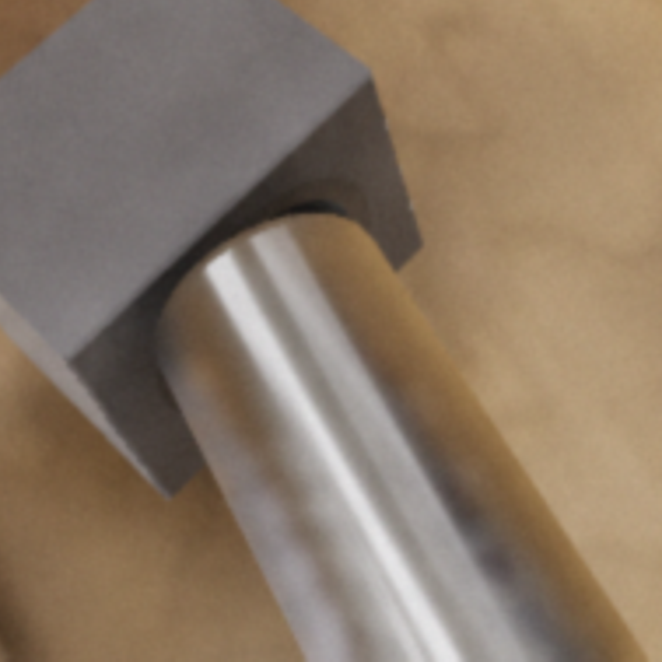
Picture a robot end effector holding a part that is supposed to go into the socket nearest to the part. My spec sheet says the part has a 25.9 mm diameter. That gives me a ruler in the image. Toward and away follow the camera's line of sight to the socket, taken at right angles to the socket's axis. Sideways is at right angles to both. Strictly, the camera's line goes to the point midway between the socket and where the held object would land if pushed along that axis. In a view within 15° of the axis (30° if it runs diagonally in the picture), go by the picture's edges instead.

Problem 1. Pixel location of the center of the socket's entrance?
(268, 297)

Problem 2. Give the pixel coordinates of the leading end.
(262, 294)

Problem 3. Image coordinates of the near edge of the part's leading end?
(210, 243)

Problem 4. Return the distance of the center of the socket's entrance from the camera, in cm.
19.7 cm

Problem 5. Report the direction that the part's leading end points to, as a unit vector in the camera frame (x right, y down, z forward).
[-0.46, -0.60, 0.65]

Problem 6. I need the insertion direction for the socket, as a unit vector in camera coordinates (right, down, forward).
[-0.70, -0.48, 0.53]

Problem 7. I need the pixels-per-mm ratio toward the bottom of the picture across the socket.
8.9

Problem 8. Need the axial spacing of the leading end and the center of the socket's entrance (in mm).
6.1 mm

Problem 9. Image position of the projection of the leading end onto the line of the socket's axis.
(304, 329)

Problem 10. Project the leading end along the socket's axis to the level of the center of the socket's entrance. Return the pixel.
(224, 260)

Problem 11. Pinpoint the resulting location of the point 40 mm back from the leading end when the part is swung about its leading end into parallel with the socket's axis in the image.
(545, 545)

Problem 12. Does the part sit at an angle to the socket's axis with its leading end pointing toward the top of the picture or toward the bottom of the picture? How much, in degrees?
up, 15°

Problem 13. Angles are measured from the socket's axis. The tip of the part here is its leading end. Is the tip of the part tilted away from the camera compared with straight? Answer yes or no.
yes

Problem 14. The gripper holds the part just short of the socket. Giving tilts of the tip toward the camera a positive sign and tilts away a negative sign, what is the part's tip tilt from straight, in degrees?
-7°

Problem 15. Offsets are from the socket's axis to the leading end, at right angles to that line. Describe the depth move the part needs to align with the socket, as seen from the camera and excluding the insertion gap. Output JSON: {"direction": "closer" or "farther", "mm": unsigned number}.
{"direction": "farther", "mm": 13.2}

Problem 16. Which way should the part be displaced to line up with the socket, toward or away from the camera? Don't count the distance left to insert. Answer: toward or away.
away

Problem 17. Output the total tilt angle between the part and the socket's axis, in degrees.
17°
